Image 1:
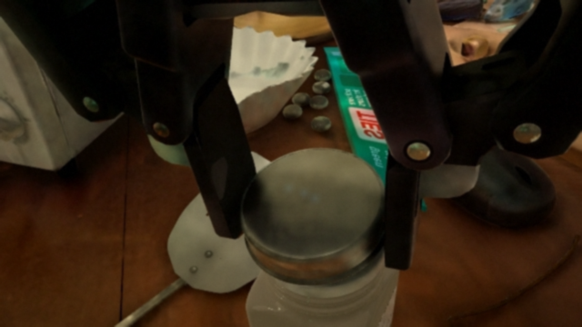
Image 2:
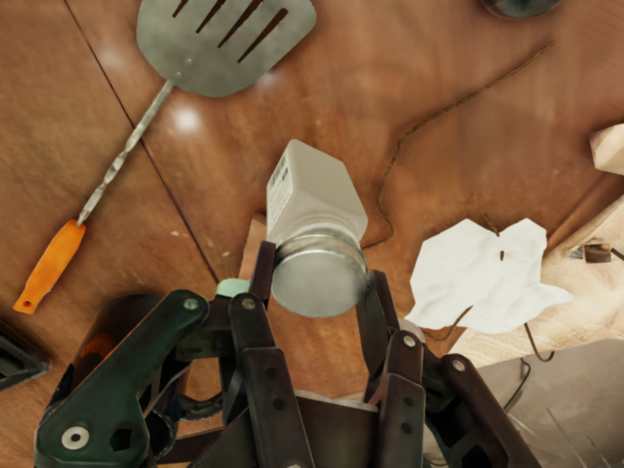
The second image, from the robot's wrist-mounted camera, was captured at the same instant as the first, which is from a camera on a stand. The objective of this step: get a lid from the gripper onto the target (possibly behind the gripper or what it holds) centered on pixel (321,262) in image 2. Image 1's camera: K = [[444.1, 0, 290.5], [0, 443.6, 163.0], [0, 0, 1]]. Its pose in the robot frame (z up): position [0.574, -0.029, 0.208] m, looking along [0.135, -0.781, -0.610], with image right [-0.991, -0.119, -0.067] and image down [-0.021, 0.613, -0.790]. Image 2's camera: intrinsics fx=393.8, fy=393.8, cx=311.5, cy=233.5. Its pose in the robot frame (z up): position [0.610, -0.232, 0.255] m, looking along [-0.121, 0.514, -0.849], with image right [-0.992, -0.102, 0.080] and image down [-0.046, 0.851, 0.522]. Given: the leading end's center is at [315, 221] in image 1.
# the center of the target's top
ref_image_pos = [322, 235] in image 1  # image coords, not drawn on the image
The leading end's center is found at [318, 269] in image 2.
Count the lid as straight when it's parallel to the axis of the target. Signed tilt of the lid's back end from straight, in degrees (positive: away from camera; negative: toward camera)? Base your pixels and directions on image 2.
+6°

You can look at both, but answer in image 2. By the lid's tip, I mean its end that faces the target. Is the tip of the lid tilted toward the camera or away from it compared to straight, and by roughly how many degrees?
Toward the camera, 6°

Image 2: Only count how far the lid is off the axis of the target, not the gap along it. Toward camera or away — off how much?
0.8 mm toward the camera.

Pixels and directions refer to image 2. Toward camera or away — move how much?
0.8 mm away from the camera.

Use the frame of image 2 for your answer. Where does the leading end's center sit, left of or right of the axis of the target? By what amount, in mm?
1.8 mm left

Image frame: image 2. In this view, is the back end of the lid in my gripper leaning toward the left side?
Yes

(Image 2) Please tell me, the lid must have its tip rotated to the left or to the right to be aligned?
To the left.
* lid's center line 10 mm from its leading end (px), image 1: [310, 199]
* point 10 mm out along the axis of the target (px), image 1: [321, 212]
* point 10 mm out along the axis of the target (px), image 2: [323, 275]
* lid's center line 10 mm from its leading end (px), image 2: [317, 285]
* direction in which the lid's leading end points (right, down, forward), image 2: [0.03, -0.62, 0.79]
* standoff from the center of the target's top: 5.9 mm
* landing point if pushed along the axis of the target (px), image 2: [317, 261]
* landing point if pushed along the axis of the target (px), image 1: [316, 234]
